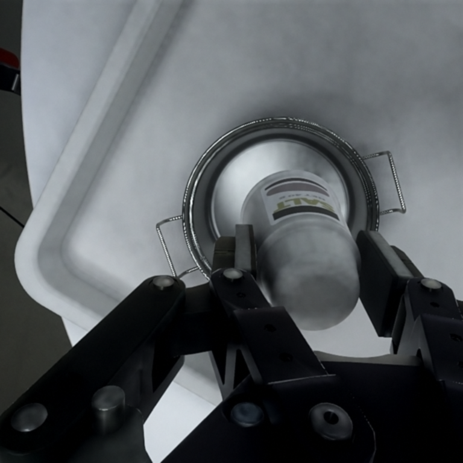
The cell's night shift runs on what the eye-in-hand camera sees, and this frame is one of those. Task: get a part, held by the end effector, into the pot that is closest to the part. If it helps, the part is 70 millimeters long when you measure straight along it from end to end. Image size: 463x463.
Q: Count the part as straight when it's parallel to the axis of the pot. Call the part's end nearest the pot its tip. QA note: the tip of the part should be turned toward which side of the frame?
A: Right
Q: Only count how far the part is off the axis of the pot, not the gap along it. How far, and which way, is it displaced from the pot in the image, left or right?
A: 5.3 mm right
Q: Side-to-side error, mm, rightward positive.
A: 5.3 mm
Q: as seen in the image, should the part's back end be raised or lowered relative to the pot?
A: it should be raised.
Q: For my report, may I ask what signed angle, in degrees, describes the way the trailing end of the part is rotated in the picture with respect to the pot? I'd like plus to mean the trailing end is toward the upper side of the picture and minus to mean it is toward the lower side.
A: -13°
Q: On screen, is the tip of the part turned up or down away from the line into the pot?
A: up
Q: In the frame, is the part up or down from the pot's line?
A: It's up from the line in the frame.
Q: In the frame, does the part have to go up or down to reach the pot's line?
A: It has to go down in the frame.
